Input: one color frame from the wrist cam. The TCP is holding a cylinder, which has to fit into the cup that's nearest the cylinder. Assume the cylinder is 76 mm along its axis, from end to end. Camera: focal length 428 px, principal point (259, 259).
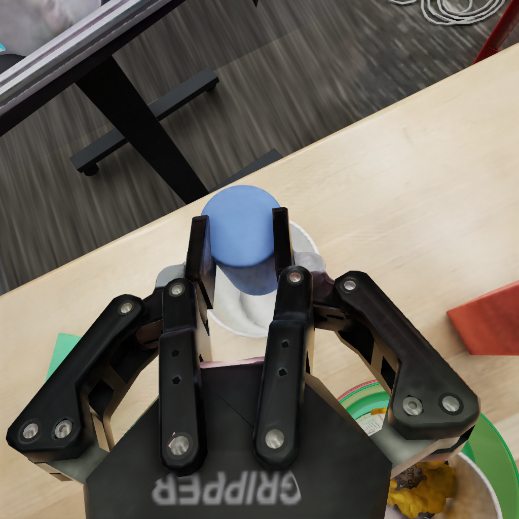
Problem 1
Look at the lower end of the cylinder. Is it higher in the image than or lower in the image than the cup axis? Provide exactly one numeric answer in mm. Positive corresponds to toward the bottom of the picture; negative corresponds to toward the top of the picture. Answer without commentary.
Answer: -4
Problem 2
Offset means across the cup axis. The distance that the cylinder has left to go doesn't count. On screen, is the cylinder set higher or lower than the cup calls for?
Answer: higher
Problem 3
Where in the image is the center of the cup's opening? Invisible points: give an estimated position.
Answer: (258, 273)
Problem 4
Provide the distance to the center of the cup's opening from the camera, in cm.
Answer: 26.6 cm
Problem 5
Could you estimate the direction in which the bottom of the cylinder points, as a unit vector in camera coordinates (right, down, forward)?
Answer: [0.09, 0.24, 0.97]
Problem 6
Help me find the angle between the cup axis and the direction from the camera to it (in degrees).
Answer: 14
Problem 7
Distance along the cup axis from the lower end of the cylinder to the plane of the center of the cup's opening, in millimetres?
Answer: Unclear from nearly end-on: about 0 to 25 mm. A look from the side would settle it.
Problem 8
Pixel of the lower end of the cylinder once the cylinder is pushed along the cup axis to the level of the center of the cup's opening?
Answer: (259, 267)
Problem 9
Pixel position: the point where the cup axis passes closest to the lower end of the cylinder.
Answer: (256, 271)
